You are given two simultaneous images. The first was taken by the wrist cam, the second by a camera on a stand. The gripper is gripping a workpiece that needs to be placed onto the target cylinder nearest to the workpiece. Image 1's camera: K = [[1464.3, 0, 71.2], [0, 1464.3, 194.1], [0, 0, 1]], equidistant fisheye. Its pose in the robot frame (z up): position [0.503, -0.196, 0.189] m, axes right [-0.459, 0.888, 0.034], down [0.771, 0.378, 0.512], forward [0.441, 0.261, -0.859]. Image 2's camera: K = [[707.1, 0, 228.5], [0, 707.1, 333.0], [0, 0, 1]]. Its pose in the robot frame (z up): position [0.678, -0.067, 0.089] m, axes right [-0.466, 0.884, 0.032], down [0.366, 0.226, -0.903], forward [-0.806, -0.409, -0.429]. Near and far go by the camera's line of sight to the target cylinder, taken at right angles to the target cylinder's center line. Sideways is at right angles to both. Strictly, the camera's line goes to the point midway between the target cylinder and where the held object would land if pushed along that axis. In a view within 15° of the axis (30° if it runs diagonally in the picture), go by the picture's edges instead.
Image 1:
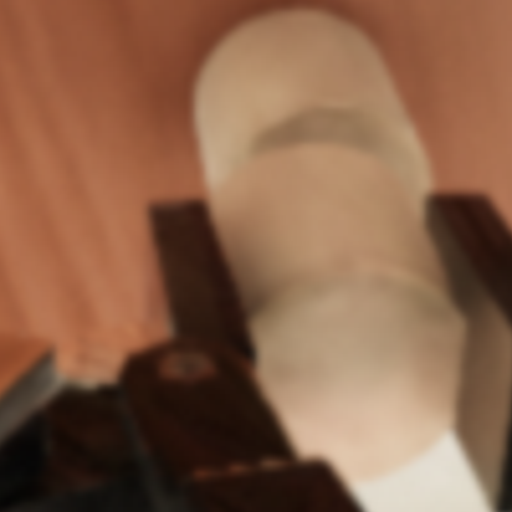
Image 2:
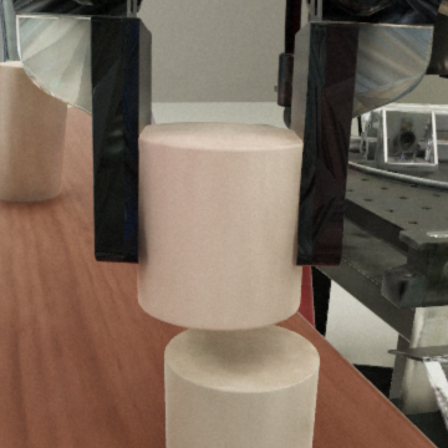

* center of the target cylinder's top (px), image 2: [241, 351]
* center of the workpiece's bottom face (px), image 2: [219, 300]
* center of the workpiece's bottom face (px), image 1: [304, 245]
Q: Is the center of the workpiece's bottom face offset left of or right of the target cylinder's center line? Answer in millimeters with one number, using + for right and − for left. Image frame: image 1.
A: -4.1
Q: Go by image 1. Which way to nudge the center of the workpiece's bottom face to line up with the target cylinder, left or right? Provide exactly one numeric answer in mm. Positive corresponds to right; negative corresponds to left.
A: 4.1
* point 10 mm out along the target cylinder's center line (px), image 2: [244, 301]
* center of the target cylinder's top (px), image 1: [325, 204]
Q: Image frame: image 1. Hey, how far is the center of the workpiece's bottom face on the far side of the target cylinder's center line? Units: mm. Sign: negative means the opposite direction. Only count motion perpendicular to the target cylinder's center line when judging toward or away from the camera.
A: -1.7
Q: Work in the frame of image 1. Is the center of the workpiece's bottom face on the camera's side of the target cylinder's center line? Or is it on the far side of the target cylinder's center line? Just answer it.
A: camera's side
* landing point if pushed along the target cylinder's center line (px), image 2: [217, 350]
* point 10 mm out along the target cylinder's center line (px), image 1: [340, 246]
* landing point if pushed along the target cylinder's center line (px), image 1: [291, 203]
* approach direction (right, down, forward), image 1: [-0.03, -0.51, 0.86]
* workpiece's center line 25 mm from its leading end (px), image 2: [223, 159]
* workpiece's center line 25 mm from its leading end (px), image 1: [343, 363]
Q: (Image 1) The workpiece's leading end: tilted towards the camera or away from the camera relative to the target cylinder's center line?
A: away
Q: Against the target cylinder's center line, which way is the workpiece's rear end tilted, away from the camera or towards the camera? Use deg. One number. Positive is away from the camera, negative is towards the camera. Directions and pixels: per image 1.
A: -2
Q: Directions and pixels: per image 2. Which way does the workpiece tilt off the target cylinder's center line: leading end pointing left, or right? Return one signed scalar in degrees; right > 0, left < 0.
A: 0
